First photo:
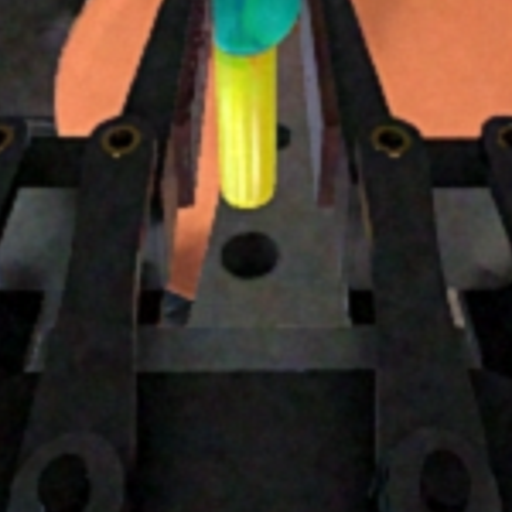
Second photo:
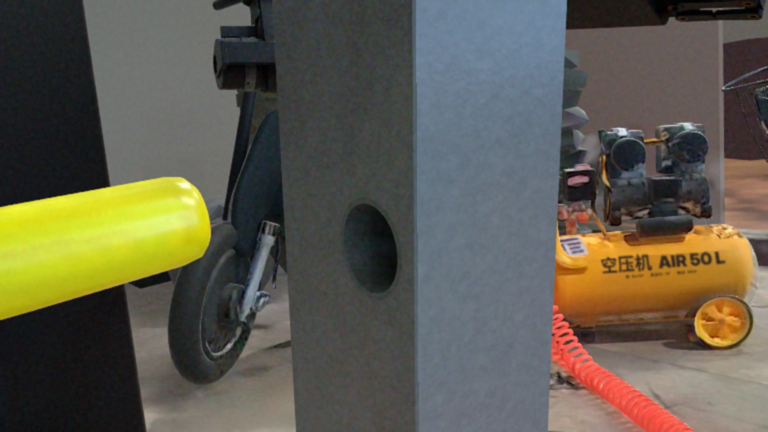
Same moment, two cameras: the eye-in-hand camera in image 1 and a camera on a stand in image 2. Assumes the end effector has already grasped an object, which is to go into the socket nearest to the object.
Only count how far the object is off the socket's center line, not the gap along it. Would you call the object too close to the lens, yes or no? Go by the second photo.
Yes
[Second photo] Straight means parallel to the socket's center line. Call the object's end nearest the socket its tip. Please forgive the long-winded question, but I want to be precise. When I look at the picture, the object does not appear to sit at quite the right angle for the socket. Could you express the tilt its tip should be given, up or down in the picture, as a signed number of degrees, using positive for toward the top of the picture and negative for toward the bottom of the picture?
-4°
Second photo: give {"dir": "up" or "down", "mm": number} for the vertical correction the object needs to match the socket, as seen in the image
{"dir": "down", "mm": 12}
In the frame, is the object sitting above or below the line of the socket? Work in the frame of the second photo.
Above
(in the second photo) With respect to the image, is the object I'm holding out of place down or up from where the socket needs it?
up
